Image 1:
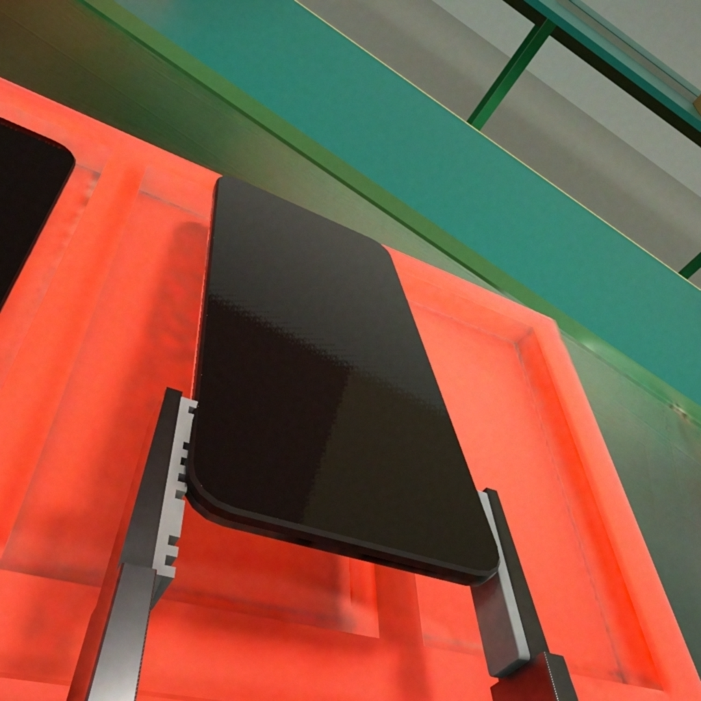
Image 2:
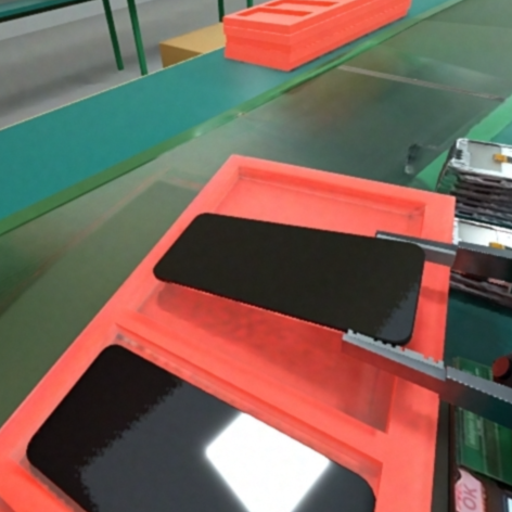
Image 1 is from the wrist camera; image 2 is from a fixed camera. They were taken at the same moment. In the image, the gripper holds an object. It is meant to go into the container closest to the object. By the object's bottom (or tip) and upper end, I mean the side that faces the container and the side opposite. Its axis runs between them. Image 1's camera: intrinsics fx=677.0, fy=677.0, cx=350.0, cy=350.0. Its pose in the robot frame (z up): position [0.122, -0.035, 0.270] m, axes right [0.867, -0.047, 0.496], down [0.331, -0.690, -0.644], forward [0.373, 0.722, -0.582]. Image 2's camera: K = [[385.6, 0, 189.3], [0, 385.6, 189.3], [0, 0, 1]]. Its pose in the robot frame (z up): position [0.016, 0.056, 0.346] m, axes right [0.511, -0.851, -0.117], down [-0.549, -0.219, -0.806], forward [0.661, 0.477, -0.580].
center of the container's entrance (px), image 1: [237, 352]
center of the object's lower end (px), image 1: [317, 338]
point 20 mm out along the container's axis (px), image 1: [264, 310]
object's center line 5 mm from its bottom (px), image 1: [324, 325]
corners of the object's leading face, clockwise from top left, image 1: [212, 184], [380, 258], [494, 597], [174, 520]
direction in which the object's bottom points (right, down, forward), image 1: [-0.47, 0.75, 0.46]
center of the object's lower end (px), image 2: [276, 266]
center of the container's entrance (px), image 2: [261, 303]
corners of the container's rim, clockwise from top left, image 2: [189, 228], [412, 300], [387, 435], [123, 307]
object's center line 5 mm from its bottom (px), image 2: [275, 261]
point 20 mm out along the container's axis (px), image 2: [261, 284]
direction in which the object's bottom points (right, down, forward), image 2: [0.25, 0.83, 0.50]
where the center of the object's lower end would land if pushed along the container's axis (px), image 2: [276, 286]
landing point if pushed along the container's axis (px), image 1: [288, 378]

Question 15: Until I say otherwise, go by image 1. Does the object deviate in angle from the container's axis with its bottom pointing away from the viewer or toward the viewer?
toward

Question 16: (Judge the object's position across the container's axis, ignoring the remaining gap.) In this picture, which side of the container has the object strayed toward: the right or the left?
It has strayed toward the right.

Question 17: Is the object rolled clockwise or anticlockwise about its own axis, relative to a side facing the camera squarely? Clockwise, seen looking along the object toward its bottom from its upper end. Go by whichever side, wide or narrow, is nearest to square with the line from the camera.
anticlockwise
